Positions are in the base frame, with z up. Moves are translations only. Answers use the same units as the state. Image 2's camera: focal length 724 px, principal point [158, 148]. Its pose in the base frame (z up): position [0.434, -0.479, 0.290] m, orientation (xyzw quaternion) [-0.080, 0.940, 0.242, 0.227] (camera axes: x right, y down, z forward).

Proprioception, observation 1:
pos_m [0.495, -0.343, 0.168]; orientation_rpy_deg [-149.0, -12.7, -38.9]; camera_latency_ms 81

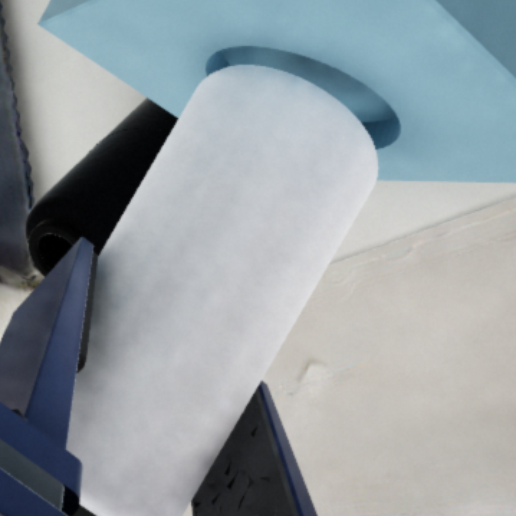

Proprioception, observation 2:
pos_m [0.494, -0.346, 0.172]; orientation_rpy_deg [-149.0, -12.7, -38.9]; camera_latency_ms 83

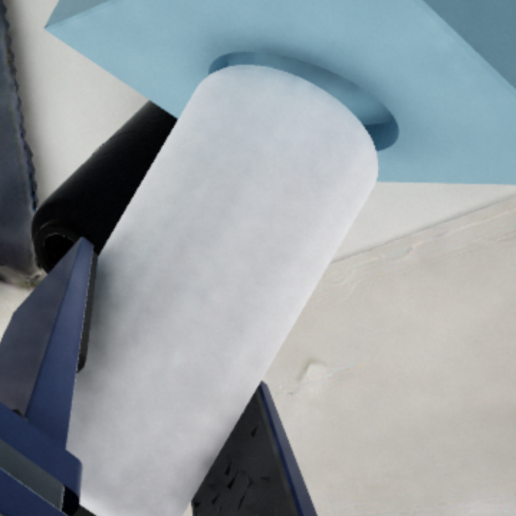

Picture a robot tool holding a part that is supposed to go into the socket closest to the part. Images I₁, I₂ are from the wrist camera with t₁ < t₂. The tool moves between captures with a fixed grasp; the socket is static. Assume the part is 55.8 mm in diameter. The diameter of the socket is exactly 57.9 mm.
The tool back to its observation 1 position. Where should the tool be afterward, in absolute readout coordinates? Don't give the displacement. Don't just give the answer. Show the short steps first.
Now at [0.494, -0.346, 0.172]
Move by [0.001, 0.003, -0.004]
x: 0.494 + 0.001 = 0.495
y: -0.346 + 0.003 = -0.343
z: 0.172 - 0.004 = 0.168
So: [0.495, -0.343, 0.168]
